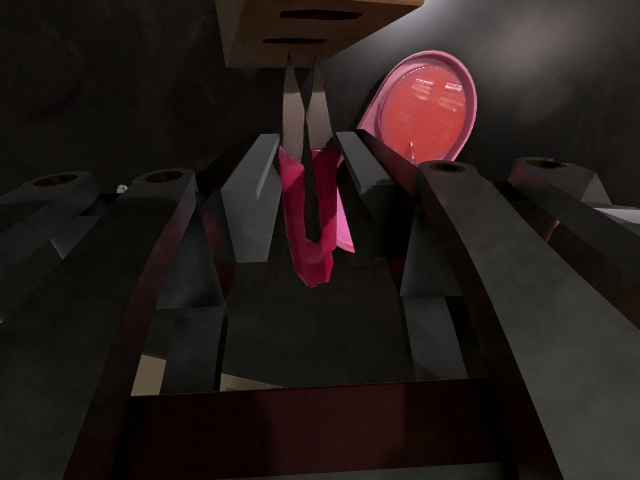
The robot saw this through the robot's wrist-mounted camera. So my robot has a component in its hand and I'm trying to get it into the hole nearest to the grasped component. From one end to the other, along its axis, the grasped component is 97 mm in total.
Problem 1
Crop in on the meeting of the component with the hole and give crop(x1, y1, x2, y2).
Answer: crop(180, 0, 420, 240)
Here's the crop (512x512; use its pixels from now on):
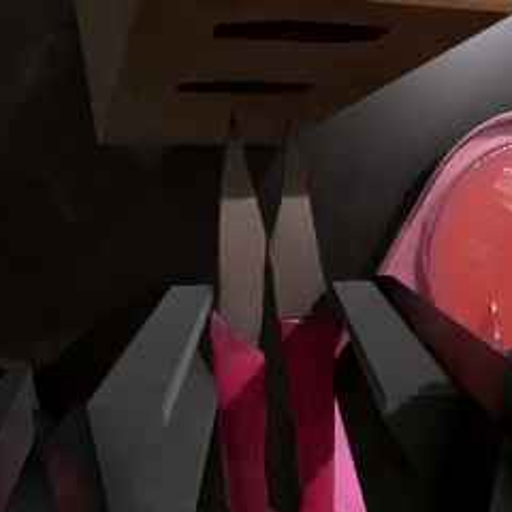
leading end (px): [259, 112]
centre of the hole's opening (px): [247, 87]
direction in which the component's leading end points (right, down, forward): [-0.05, -0.92, -0.40]
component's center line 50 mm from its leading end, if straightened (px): [280, 407]
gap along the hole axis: 3 mm
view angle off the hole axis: 78°
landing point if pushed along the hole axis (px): [258, 90]

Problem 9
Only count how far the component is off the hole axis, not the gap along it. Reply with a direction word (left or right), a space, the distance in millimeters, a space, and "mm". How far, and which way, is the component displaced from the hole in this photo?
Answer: right 2 mm

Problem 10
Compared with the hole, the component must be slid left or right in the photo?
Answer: Left
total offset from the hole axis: 3 mm
